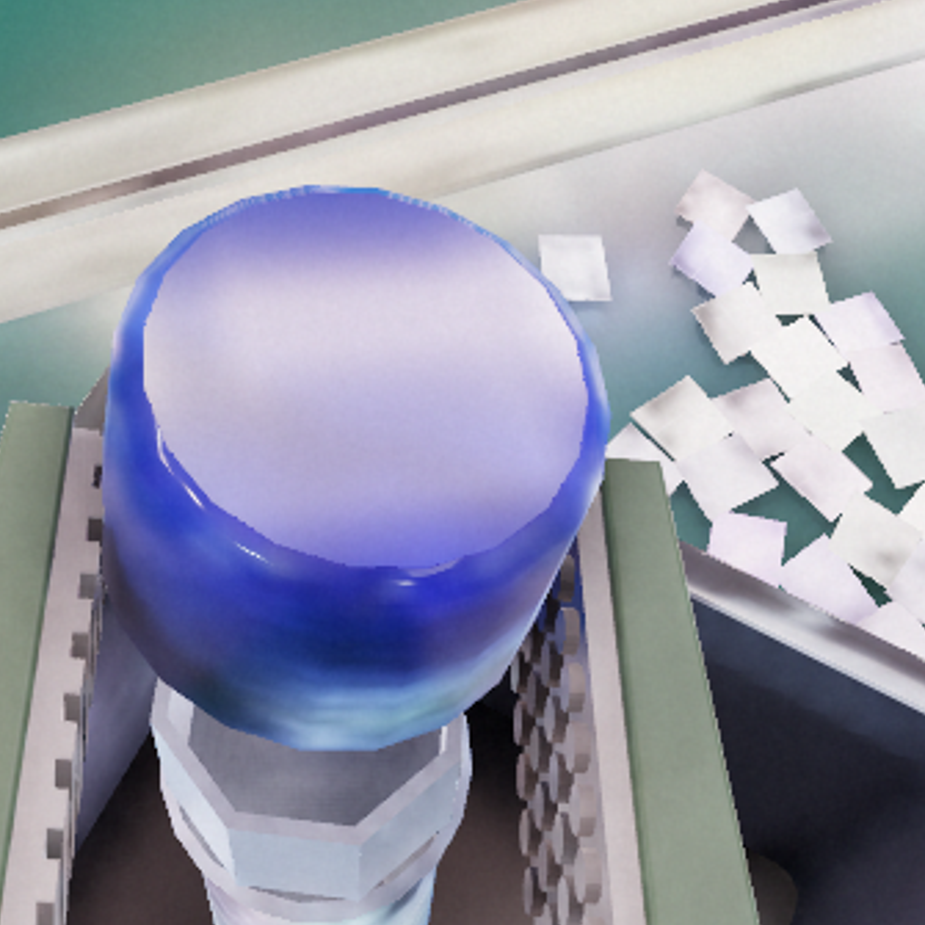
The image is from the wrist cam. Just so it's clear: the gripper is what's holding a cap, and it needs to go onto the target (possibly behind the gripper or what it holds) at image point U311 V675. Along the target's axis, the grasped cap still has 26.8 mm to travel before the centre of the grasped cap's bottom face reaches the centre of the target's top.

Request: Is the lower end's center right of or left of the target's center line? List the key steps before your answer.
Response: Lower end at (320, 527), target at (311, 675)
Gap along the axis ≈ 26.8 mm
Pushed straight on, it lands at (323, 658)
Its miss has a component of 12.4 px right
Scale that way ≈ 11.33 px/mm
Offset = 12.4 / 11.33 = 1.1 mm
Final answer: right
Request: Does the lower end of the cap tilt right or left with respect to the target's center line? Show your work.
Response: Lower end at (320, 527)
20 mm back along its center line: (362, 376)
If it were straight, that would be at (317, 399)
The difference has a component of 46.5 px right
At about 14.76 px/mm, that's 46.5 / 14.76 = 3.2 mm
Its upper end leans asin(3.2 / 20) = 9° that way, so its lower end points left
Final answer: left
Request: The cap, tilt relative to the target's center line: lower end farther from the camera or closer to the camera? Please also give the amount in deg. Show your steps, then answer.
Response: Lower end at (320, 527)
20 mm back along its center line: (362, 376)
If it were straight, that would be at (317, 399)
The difference has a component of 24.2 px farther from the camera
At about 13.19 px/mm, that's 24.2 / 13.19 = 1.8 mm
Its upper end leans asin(1.8 / 20) = 5° that way, so its lower end points closer to the camera
Final answer: 5 deg closer
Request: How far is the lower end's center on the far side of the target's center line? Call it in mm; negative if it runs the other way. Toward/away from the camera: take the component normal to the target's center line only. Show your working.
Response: Lower end at (320, 527), target at (311, 675)
Gap along the axis ≈ 26.8 mm
Pushed straight on, it lands at (323, 658)
Its miss has a component of 17.4 px farther from the camera
Scale that way ≈ 11.35 px/mm
Offset = 17.4 / 11.35 = 1.5 mm
Final answer: 1.5
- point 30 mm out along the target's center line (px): (305, 529)
